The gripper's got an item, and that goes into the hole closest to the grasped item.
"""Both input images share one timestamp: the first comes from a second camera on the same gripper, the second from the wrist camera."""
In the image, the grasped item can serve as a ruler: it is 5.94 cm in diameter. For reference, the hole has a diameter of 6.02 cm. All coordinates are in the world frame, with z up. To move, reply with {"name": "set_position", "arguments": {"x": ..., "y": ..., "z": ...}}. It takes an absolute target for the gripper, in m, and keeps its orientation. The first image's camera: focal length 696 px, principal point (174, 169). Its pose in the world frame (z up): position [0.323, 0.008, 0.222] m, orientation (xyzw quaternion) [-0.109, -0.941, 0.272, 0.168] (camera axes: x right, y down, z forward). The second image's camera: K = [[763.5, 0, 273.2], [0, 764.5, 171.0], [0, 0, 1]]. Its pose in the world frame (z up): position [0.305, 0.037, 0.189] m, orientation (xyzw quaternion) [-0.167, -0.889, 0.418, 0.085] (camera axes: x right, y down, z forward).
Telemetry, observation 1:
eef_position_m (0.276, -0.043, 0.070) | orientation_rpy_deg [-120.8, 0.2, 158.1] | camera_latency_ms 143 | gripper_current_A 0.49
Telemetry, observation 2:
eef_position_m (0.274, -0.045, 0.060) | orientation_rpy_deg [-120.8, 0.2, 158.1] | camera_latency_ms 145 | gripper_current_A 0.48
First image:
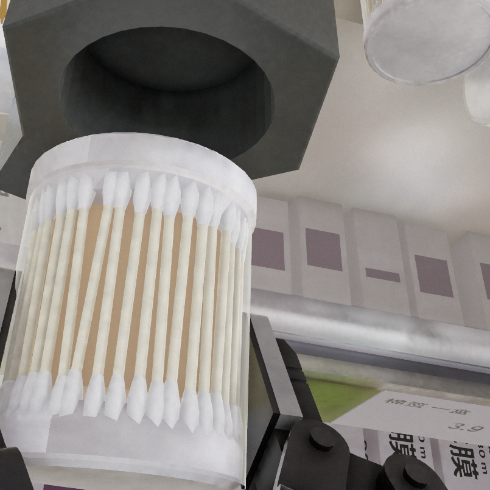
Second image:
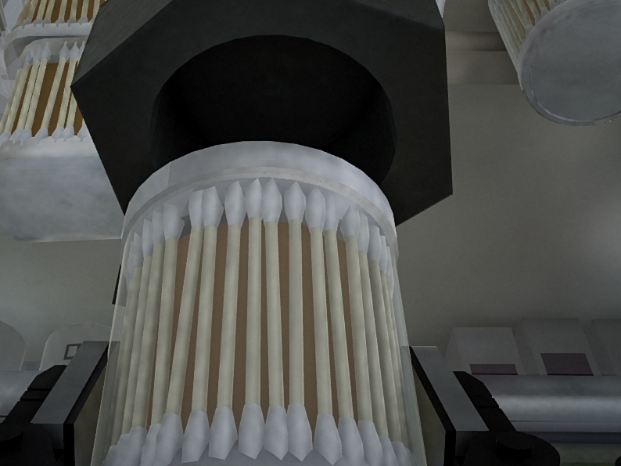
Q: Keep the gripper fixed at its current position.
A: {"name": "set_position", "arguments": {"x": 0.274, "y": -0.045, "z": 0.060}}

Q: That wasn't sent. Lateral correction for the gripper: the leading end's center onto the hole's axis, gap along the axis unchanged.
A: {"name": "set_position", "arguments": {"x": 0.271, "y": -0.044, "z": 0.066}}
